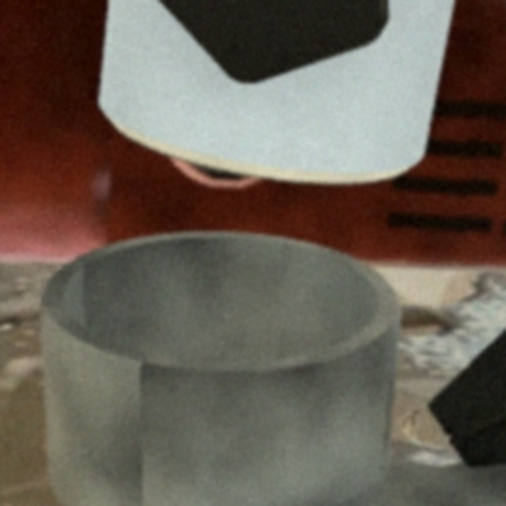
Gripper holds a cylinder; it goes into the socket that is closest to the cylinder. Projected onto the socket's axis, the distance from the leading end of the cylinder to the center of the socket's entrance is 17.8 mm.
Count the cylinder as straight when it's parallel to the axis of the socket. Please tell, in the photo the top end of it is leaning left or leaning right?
right
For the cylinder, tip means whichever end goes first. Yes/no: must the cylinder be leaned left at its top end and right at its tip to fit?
yes
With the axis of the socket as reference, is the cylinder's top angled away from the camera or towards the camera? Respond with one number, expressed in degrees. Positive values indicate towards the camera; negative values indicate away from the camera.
-3
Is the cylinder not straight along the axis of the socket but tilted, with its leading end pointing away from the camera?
No
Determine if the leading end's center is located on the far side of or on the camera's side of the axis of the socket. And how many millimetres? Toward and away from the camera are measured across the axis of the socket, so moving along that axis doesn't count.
0.4 mm to the far side
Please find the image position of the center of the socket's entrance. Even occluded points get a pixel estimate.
(222, 293)
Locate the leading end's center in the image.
(261, 138)
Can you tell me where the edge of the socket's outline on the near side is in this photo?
(219, 362)
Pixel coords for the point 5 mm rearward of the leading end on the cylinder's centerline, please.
(268, 91)
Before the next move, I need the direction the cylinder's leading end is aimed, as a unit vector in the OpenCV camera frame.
[-0.17, 0.90, 0.41]
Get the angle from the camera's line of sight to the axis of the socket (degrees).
67
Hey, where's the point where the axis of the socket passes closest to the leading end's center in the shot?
(225, 138)
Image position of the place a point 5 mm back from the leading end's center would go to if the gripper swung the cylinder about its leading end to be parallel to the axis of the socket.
(262, 92)
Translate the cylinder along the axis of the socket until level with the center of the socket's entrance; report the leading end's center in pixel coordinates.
(256, 293)
